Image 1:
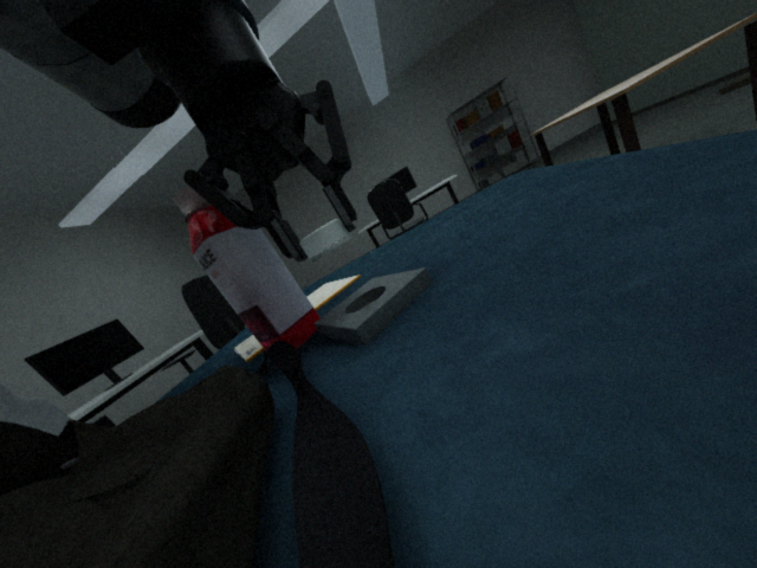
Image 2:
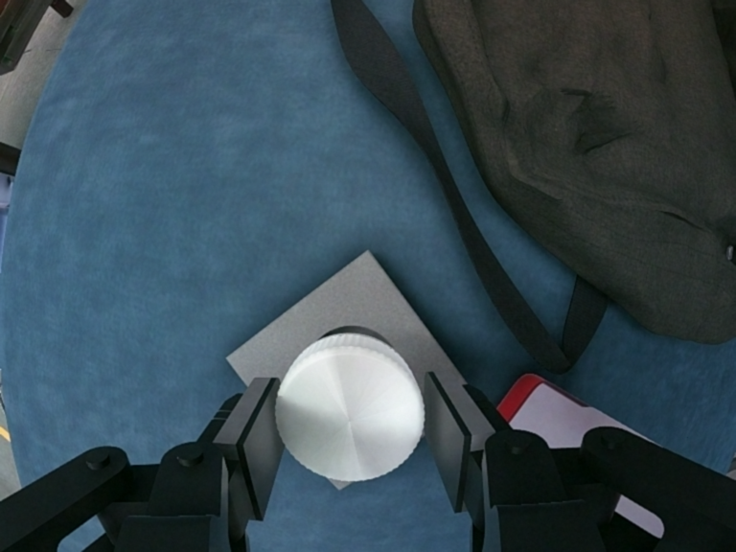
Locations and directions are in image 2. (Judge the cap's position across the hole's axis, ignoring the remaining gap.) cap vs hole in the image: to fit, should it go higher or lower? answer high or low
low
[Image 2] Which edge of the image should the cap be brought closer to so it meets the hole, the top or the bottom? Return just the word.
bottom
